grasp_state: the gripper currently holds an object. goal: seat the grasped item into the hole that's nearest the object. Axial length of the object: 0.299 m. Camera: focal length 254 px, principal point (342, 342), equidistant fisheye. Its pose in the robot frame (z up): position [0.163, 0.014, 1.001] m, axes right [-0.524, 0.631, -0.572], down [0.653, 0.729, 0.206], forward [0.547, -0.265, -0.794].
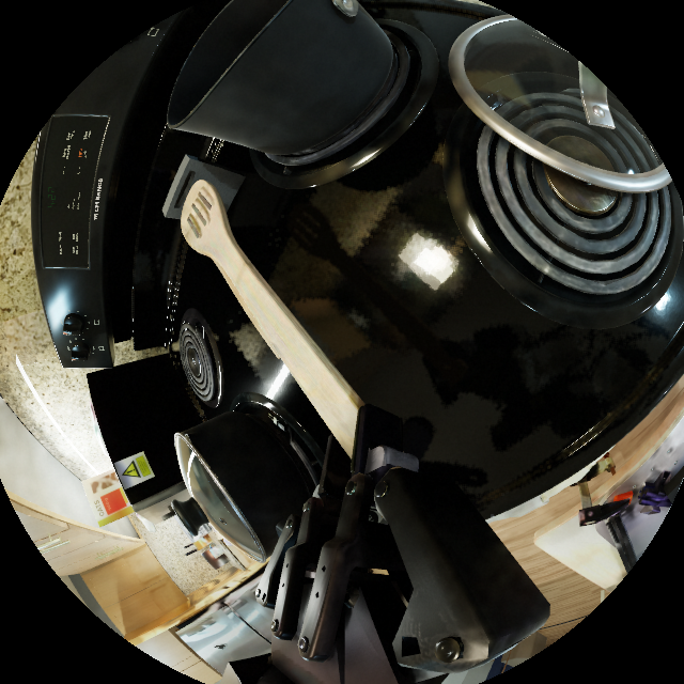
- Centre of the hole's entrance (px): (184, 190)
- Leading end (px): (189, 196)
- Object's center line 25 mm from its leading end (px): (194, 205)
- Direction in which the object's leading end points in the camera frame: [-0.62, -0.73, 0.28]
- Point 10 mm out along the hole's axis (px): (186, 193)
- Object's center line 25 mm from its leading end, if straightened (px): (195, 205)
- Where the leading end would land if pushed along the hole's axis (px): (183, 188)

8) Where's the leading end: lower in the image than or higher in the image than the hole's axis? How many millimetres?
3.4 mm higher

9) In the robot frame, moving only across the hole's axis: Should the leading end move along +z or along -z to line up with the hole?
-z

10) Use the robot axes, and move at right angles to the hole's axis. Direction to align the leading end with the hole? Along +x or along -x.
+x

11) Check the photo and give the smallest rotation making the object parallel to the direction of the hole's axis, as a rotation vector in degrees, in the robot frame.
[-1, 0, 0]

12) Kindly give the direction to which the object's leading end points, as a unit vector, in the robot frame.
[0.00, -1.00, -0.02]

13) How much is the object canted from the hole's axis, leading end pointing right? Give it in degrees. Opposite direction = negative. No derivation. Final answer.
1
